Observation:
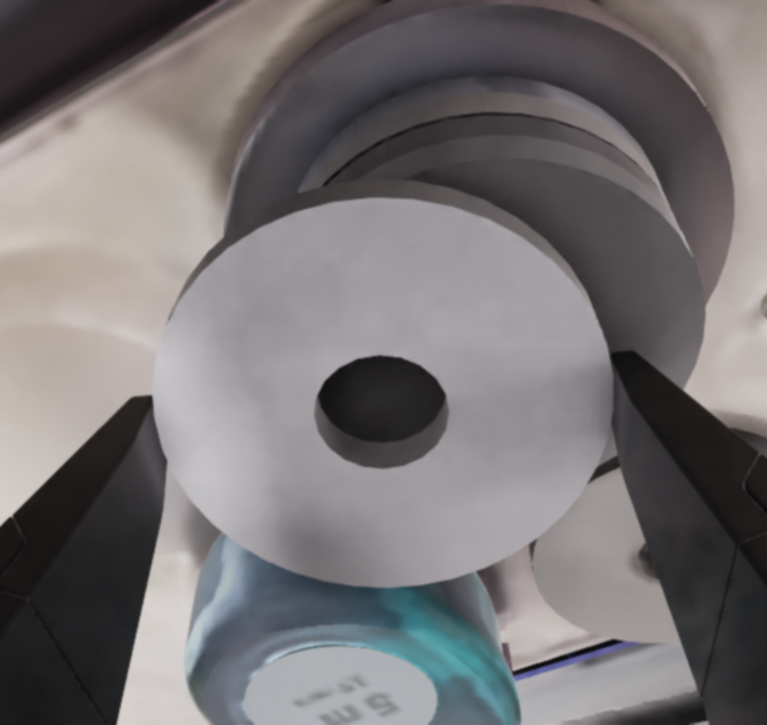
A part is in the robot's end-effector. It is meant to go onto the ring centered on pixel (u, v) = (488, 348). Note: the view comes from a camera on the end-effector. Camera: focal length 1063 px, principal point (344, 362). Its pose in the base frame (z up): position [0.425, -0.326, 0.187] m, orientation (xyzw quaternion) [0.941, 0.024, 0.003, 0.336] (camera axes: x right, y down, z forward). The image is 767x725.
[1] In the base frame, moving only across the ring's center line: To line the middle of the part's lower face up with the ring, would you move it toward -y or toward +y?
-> +y
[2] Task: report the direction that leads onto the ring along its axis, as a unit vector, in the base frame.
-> [0.00, 0.00, -1.00]
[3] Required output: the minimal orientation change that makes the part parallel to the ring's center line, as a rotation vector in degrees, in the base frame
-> [9, 2, 0]
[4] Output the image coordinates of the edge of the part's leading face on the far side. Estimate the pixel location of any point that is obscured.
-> (401, 559)
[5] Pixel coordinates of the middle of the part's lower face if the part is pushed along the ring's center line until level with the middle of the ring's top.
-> (380, 350)
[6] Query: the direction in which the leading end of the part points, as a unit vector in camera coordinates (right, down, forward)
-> [0.03, -0.50, 0.86]
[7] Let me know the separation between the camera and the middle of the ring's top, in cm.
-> 18.7 cm
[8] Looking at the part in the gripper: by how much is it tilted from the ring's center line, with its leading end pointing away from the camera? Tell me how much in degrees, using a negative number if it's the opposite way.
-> 9
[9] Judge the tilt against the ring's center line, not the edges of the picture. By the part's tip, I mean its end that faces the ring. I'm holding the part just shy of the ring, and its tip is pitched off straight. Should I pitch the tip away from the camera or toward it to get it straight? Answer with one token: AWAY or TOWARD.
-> TOWARD
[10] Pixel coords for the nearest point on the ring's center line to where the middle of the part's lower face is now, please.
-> (494, 386)
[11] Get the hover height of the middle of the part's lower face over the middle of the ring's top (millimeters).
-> 10 mm
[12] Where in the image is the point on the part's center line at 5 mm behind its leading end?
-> (381, 405)
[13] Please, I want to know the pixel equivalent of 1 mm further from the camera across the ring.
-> 4.5
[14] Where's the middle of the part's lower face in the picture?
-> (381, 389)
